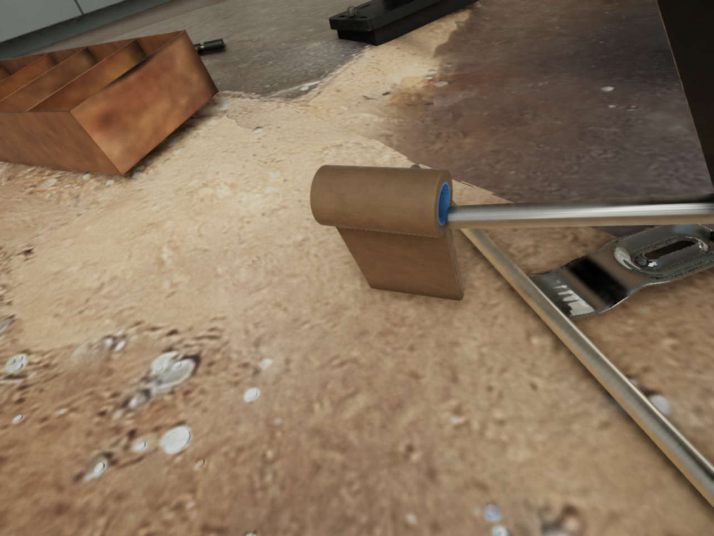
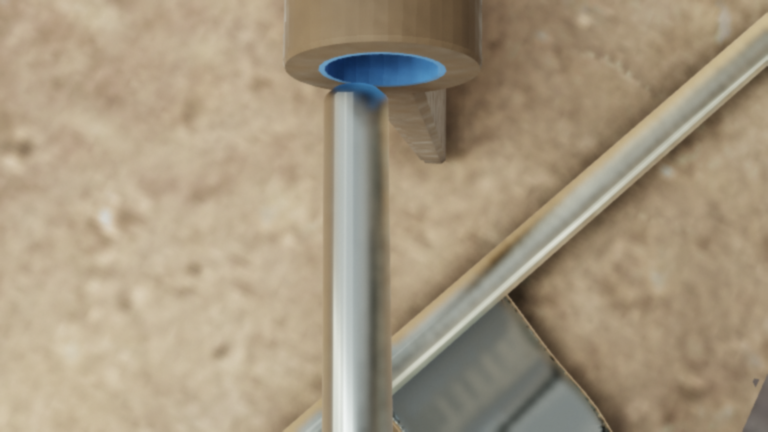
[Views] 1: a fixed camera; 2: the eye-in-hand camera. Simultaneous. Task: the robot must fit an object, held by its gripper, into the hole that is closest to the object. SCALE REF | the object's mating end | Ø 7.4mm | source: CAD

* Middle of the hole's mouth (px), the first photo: (444, 203)
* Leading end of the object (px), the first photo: (447, 217)
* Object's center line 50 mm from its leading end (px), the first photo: (628, 211)
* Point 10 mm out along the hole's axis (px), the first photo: (475, 206)
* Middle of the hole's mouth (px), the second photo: (382, 70)
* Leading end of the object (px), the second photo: (355, 91)
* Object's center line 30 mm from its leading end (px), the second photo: (357, 356)
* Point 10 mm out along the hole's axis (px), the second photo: (381, 159)
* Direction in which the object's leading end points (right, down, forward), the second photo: [-0.01, -0.97, 0.24]
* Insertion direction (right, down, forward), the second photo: [0.01, -0.99, 0.11]
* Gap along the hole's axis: 1.6 mm
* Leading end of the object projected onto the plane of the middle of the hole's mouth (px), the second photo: (355, 77)
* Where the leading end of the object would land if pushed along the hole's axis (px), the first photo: (442, 217)
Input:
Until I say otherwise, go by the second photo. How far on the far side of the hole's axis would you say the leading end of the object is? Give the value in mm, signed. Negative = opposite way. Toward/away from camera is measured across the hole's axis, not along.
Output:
3.1
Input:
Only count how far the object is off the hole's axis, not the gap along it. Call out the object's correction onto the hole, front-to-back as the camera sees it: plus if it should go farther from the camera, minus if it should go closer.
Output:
-3.1 mm
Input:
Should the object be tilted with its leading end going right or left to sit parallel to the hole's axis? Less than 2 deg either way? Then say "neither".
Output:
neither
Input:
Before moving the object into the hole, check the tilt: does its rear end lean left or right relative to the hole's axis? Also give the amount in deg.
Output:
Right, 1 deg
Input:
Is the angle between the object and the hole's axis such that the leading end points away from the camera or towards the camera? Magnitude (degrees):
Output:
Away, 8 deg
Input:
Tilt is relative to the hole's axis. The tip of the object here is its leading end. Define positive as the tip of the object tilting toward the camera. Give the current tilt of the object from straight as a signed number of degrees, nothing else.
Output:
-8
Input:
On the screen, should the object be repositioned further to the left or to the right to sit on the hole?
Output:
It should be repositioned further to the right.
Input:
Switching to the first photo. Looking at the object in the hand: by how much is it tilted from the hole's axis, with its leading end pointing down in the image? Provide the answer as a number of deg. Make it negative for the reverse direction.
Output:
6
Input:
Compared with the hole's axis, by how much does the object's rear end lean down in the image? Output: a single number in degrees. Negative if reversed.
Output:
-6
